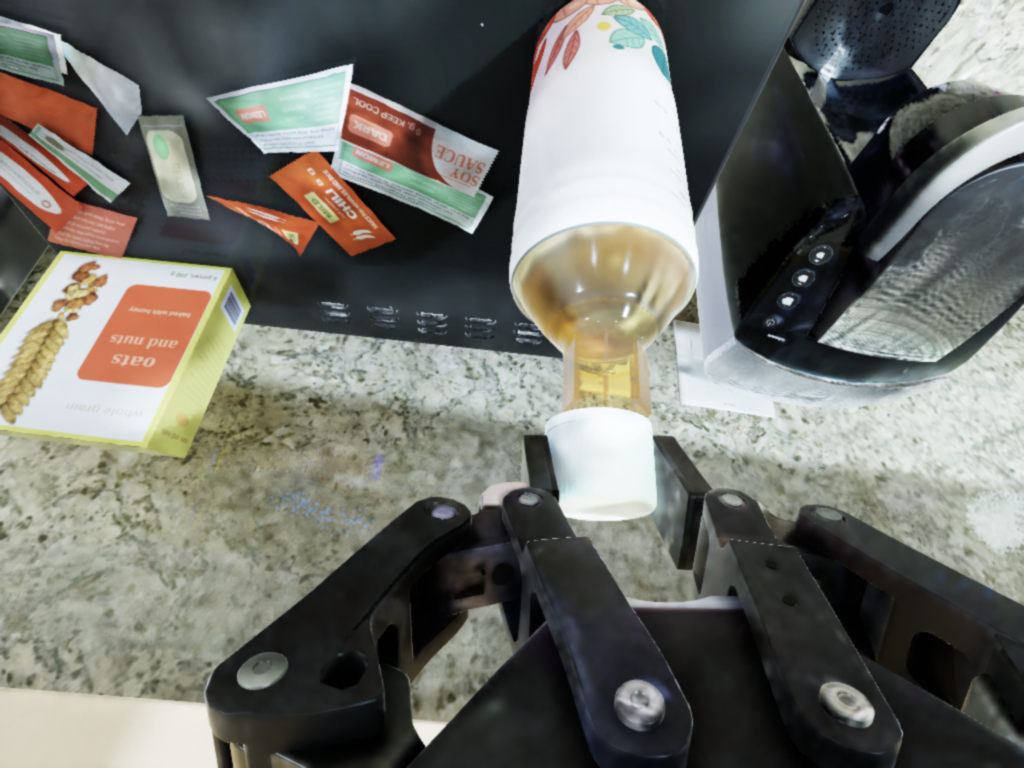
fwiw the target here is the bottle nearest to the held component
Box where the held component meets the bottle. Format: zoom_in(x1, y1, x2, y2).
zoom_in(490, 380, 680, 570)
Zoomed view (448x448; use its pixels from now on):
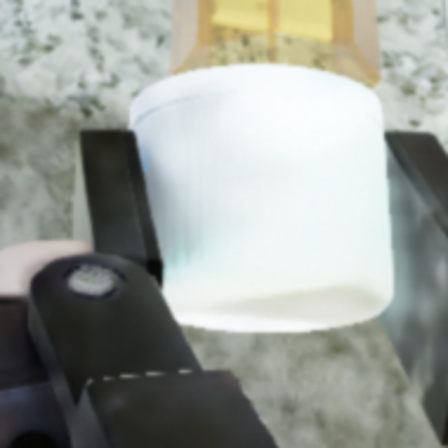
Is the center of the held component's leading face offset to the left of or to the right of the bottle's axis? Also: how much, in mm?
left, 2.7 mm
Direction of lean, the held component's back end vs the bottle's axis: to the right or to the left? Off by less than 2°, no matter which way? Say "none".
none
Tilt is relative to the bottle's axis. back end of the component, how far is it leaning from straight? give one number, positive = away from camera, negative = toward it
+5°
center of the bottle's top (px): [273, 81]
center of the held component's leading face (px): [253, 112]
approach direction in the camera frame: [0.07, -0.85, 0.53]
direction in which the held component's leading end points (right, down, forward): [0.06, -0.89, 0.45]
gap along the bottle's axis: 4.6 mm
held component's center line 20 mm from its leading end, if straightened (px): [256, 261]
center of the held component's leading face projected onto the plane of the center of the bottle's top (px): [252, 80]
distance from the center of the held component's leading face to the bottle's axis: 2.7 mm
